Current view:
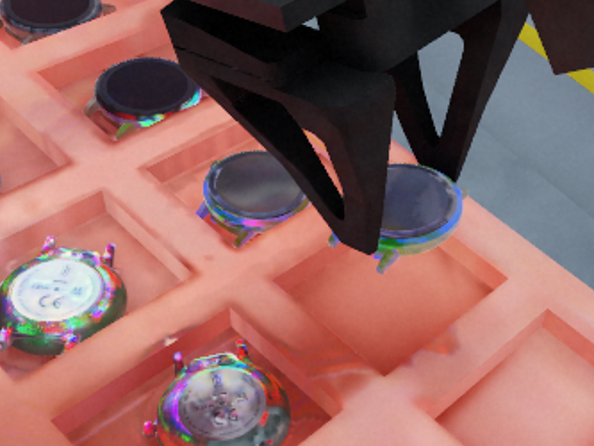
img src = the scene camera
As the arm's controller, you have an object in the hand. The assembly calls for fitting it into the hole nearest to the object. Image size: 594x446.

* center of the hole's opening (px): (394, 279)
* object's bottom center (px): (401, 222)
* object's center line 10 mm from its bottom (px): (400, 200)
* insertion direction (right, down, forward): [-0.18, 0.63, 0.75]
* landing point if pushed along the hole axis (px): (394, 281)
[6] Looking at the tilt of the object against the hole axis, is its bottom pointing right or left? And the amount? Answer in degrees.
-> 6 deg right
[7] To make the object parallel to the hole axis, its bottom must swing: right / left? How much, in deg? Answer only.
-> 6 deg left
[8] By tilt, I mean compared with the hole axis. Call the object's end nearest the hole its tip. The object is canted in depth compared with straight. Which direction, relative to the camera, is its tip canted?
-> Toward the camera
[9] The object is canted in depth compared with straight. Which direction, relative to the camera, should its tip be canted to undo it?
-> Away from the camera
